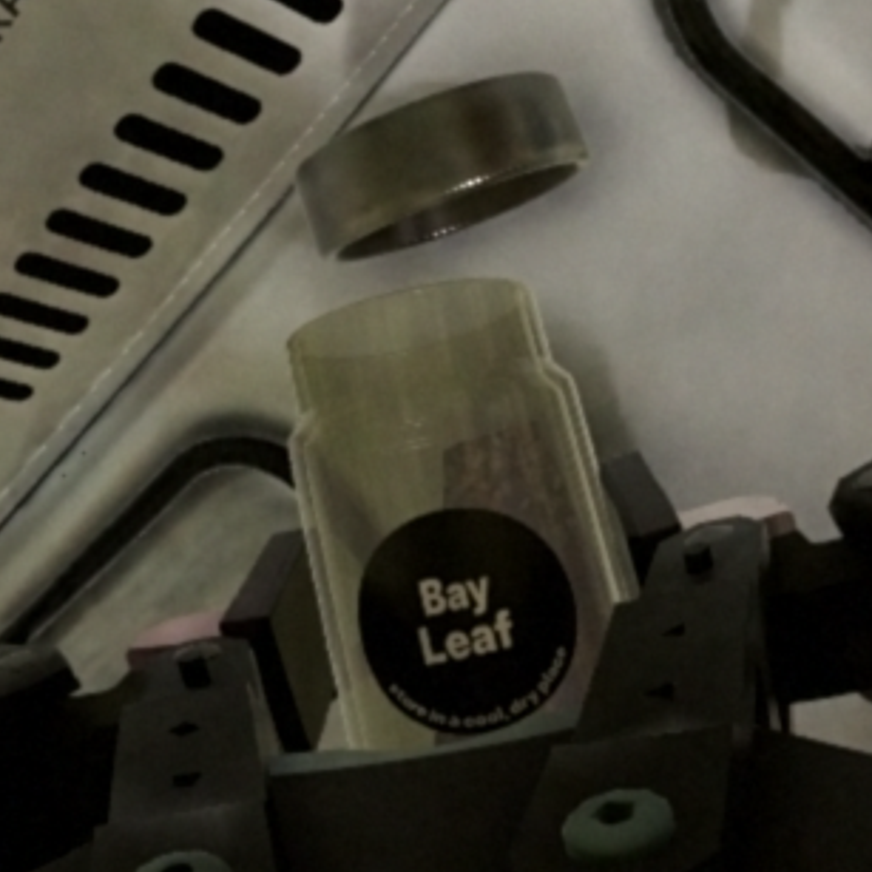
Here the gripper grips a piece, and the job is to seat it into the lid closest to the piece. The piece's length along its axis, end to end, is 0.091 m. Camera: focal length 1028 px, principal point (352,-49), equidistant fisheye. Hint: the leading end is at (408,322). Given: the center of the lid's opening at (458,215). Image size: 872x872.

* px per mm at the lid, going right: 6.7
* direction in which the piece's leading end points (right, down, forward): [-0.20, -0.79, 0.58]
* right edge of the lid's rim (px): (578,168)

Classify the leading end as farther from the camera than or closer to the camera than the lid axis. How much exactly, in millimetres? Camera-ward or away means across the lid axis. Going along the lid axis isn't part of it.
Can't tell exactly from this view: probably between 7.0 mm closer and 7.0 mm farther. I'd look again from closer, or from another side.
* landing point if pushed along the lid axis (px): (381,245)
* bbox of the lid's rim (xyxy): [336, 164, 578, 259]

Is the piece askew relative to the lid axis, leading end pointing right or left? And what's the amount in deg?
5.8° right

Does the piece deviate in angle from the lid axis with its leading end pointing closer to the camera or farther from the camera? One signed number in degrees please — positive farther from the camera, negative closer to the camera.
12.2

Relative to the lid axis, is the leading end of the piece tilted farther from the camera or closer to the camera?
farther

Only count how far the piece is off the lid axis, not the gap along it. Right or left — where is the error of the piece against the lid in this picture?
Left

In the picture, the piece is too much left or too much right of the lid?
Too much left
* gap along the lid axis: 12.5 mm
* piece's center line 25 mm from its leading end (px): (447,480)
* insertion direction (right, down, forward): [-0.33, -0.86, 0.39]
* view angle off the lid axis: 82.8°
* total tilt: 13.5°
